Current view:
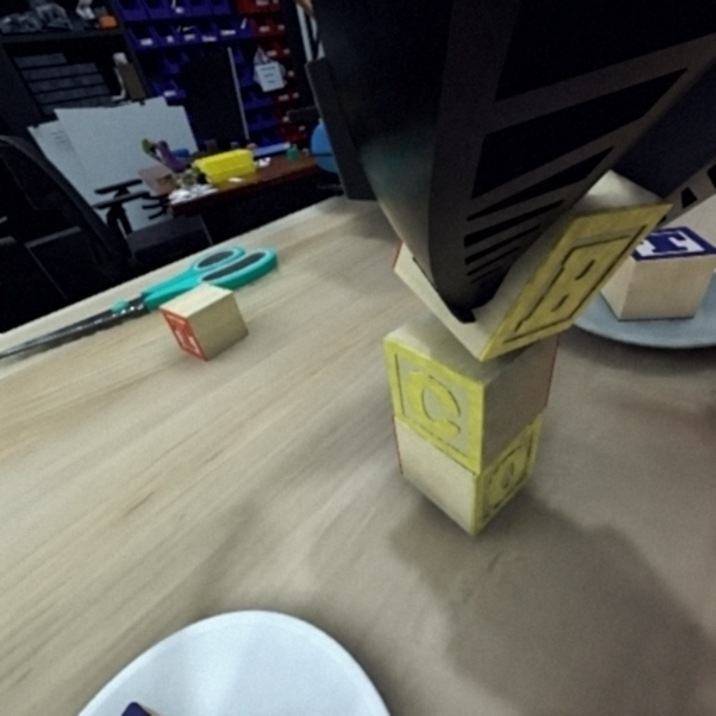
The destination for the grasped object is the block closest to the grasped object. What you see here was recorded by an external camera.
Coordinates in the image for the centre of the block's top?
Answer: [469, 328]
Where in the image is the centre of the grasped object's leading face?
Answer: [479, 298]
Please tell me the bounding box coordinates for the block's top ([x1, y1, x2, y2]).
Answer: [384, 288, 561, 385]
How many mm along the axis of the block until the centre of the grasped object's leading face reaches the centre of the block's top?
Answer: 8 mm
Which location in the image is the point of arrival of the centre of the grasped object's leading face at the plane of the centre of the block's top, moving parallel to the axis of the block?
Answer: [478, 328]
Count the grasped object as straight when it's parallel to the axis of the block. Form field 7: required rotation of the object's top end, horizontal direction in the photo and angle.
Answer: Left, 23°
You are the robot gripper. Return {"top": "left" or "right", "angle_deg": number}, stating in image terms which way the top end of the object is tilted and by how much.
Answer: {"top": "right", "angle_deg": 23}
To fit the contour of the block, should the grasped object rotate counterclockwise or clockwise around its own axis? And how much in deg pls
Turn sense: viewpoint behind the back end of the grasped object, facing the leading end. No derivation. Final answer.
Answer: Counterclockwise, 9 degrees
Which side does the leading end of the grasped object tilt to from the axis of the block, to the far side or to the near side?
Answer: Far side
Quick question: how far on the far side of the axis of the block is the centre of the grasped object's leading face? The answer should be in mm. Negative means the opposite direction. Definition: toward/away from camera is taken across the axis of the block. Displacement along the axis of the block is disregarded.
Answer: 0
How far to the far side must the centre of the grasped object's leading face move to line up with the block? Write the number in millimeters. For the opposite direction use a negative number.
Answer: 0
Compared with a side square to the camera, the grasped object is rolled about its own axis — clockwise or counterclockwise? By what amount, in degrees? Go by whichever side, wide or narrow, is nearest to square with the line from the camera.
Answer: Clockwise, 30 degrees
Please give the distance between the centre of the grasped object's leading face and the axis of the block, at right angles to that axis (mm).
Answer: 2 mm
